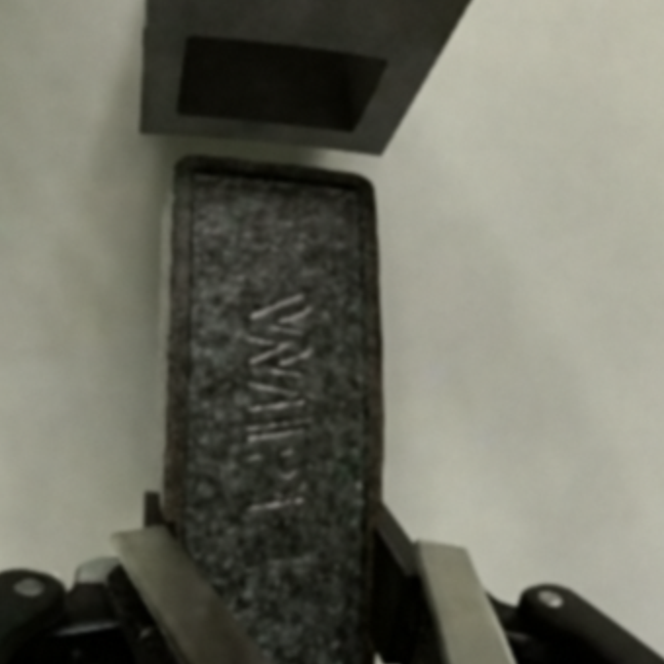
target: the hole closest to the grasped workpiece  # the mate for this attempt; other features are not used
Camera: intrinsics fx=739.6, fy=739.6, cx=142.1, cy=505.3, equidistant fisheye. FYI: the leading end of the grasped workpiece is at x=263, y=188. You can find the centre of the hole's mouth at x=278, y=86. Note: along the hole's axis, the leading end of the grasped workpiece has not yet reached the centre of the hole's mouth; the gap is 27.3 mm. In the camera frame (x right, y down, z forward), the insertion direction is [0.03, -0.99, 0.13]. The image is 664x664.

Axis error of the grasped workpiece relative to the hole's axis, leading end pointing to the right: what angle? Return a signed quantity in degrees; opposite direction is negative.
1.2
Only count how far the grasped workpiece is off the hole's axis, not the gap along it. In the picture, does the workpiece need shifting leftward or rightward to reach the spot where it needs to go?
It needs shifting rightward.
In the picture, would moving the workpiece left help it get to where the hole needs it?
No
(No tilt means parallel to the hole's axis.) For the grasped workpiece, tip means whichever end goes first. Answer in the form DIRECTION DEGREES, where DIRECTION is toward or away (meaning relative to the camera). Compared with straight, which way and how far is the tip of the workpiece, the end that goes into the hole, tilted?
toward 5.1
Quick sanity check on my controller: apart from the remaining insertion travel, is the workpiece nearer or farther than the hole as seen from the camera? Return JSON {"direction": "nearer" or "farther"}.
{"direction": "farther"}
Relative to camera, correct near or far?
Near
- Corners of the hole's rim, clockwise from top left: x=186, y=35, x=390, y=59, x=354, y=133, x=175, y=115
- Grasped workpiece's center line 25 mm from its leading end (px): x=264, y=279
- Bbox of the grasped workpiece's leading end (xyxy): [167, 150, 369, 222]
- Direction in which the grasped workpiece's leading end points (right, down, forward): [0.03, -1.00, 0.04]
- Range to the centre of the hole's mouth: 20.2 cm
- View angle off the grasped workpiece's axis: 62.9°
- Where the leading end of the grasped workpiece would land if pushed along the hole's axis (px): x=259, y=105
